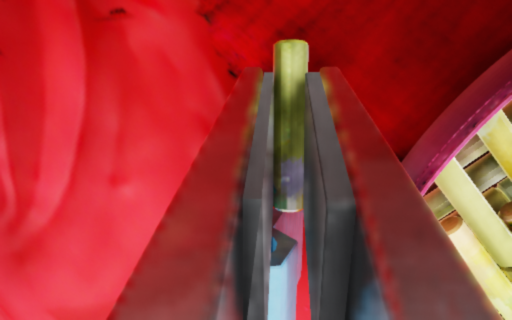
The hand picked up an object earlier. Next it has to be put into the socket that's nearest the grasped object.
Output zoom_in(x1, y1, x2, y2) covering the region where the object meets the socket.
zoom_in(150, 50, 420, 320)
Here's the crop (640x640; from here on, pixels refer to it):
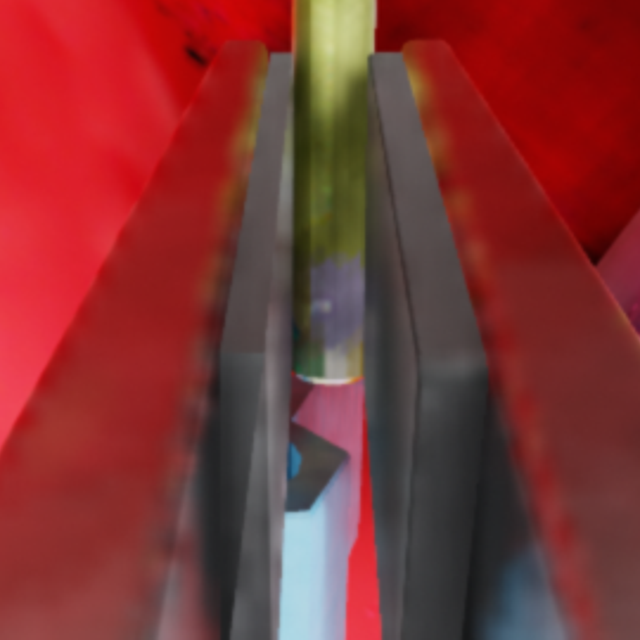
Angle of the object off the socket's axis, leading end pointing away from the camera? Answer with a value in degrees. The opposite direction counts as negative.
-9
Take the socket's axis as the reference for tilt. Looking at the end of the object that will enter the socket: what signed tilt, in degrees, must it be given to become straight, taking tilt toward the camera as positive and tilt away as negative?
-9°
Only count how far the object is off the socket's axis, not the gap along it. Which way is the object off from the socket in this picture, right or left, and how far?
Right, 9 mm
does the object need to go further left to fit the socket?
yes
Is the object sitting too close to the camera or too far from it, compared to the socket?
Too far
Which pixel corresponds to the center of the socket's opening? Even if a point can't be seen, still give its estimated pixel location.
[231, 459]
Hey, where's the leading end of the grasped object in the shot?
[330, 376]
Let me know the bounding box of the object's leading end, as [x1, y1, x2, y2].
[291, 367, 369, 386]
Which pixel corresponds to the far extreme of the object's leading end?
[328, 367]
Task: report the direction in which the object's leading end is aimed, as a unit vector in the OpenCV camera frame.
[0.00, 0.99, 0.13]
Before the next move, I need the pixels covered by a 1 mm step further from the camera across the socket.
5.3
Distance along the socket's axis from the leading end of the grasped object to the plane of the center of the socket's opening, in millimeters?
6 mm
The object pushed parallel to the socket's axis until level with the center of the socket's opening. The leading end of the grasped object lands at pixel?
[328, 428]
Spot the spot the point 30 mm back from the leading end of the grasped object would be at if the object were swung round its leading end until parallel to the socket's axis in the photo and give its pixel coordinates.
[338, 59]
